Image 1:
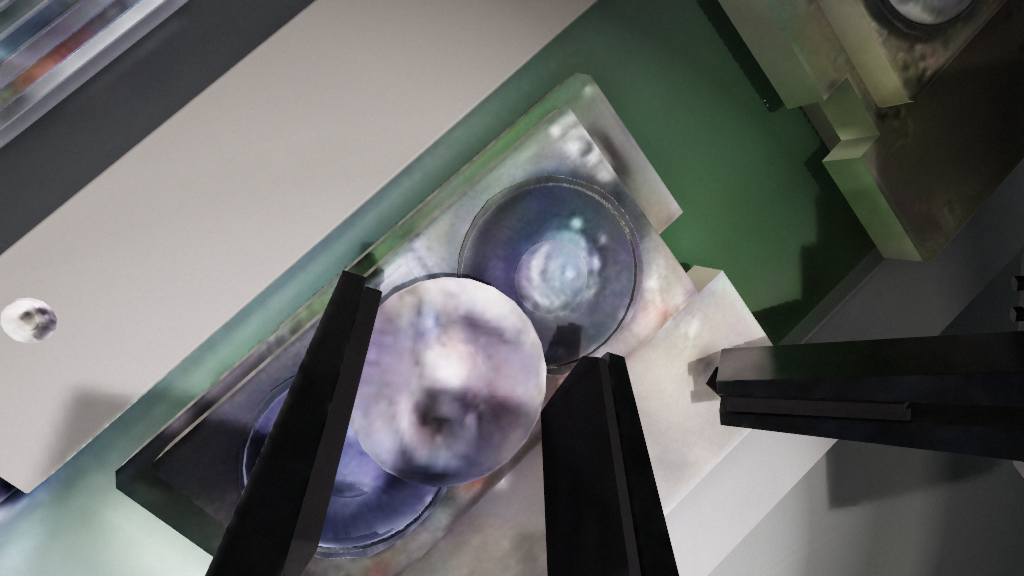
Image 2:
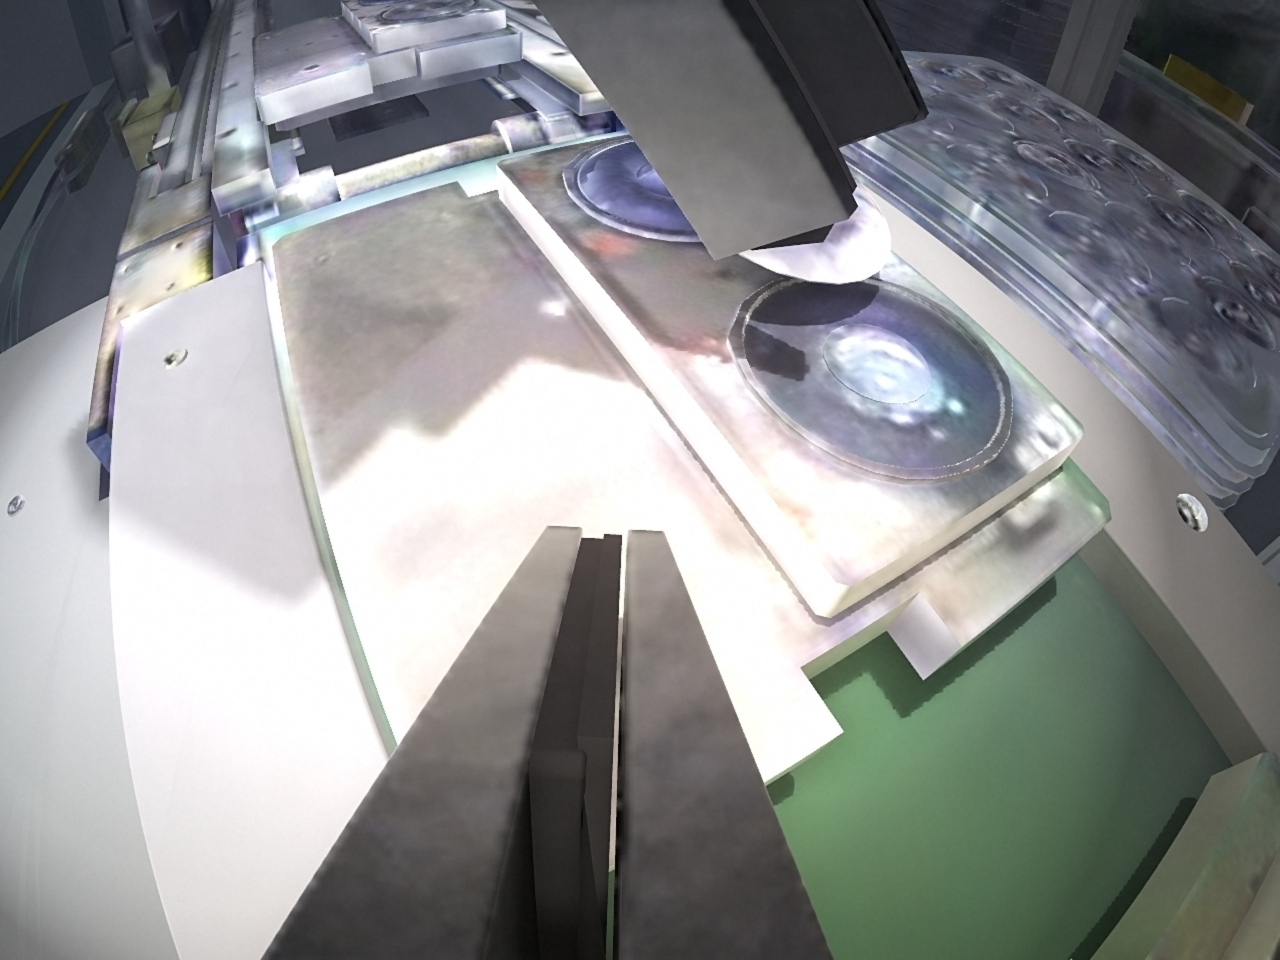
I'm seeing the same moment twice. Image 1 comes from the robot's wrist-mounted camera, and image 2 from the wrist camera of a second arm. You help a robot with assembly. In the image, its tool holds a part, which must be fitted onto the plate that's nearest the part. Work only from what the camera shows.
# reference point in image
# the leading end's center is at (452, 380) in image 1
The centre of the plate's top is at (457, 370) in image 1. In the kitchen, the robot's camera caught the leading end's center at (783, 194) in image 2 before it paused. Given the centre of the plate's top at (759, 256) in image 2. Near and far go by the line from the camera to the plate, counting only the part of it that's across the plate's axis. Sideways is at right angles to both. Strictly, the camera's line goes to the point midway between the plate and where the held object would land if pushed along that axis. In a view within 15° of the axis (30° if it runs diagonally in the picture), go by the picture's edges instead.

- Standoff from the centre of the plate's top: 12.7 mm
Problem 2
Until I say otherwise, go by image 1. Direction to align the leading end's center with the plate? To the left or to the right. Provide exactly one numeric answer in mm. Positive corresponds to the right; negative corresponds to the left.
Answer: 1.9
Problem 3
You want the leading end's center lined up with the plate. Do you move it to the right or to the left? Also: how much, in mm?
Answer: Right, 1.9 mm
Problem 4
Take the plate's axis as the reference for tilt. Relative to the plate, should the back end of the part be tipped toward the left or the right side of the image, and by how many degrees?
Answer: Toward the left side, 11 degrees
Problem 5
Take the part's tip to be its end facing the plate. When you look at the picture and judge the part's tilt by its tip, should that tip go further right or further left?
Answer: The tip should go further right.
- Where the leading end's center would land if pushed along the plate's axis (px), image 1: (445, 362)
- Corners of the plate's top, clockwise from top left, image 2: (492, 158), (714, 119), (1092, 428), (844, 590)
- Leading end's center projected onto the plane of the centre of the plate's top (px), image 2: (771, 250)
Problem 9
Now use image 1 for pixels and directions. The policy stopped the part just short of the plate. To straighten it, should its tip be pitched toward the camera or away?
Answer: Its tip should be pitched toward the camera.
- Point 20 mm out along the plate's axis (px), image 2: (776, 164)
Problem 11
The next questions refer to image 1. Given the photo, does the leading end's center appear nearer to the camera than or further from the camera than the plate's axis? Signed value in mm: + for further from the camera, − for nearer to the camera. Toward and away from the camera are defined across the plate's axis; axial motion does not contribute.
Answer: -3.2
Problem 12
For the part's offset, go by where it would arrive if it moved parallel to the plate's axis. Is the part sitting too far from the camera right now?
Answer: No
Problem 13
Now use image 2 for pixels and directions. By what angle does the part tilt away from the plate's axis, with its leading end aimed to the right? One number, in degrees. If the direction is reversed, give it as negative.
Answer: -13
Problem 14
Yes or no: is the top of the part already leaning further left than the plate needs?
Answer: no
